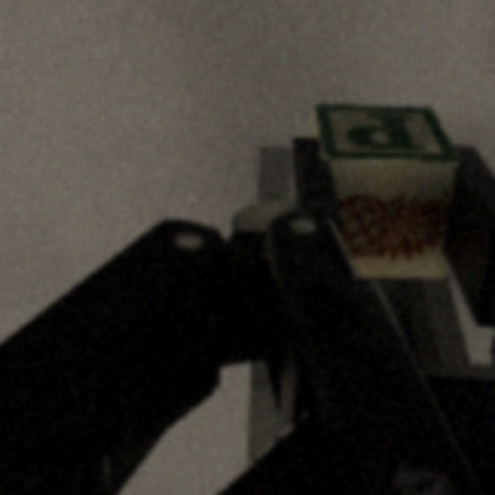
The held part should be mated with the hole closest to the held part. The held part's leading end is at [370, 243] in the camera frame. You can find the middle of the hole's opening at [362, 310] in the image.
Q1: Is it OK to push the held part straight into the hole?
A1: No. Tilt the held part's rear end 8° toward the camera, pivoting on its leading end. Then slide it straight in.
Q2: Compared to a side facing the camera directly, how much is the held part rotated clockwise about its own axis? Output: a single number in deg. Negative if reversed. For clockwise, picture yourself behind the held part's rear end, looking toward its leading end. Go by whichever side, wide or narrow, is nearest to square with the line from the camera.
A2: -11
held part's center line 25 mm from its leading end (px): [380, 148]
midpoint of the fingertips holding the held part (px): [379, 182]
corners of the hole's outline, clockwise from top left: [294, 262], [419, 266], [441, 365], [297, 360]
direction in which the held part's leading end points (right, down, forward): [-0.05, 0.92, 0.39]
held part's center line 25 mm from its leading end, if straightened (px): [382, 155]
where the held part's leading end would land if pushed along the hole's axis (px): [361, 307]
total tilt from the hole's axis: 8°
